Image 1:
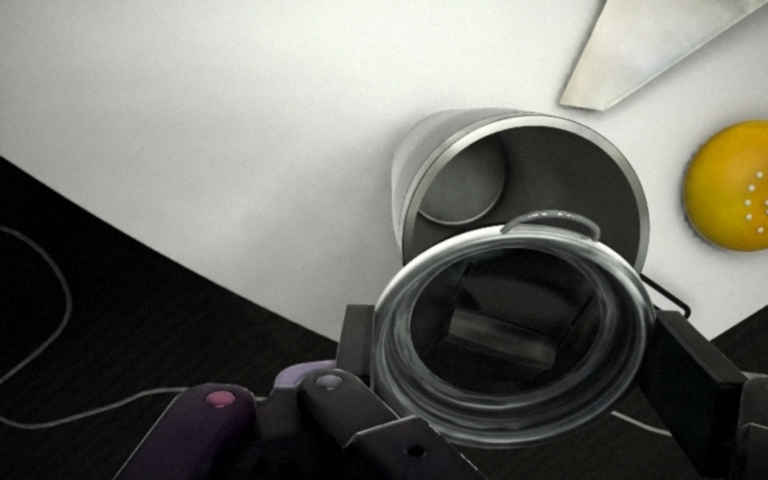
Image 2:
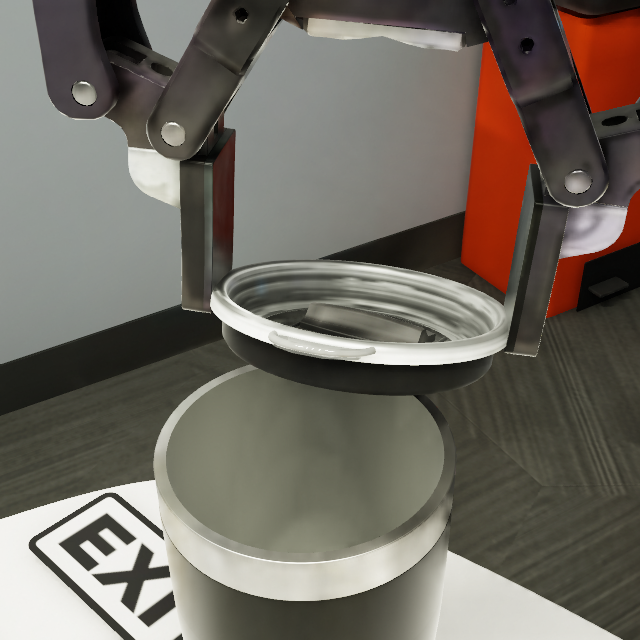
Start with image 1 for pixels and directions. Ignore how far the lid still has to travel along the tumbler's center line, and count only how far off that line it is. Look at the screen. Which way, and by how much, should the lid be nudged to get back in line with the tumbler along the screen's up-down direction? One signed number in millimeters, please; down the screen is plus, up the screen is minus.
-17.1 mm
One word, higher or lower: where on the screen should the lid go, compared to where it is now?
higher
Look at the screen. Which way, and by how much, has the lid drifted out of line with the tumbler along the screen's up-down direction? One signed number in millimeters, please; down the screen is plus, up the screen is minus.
+17.1 mm
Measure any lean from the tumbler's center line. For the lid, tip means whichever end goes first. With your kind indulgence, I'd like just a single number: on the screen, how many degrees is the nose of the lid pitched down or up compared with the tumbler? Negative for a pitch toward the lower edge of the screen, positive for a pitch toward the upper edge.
+18°
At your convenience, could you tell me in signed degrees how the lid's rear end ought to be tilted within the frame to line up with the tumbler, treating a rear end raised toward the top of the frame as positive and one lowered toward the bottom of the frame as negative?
+18°
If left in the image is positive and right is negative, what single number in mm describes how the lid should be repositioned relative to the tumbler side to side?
-10.0 mm
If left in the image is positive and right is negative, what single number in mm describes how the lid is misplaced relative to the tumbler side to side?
+10.0 mm
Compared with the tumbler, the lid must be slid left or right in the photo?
Right
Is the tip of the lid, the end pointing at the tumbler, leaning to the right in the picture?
Yes
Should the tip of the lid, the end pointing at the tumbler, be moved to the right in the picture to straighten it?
No
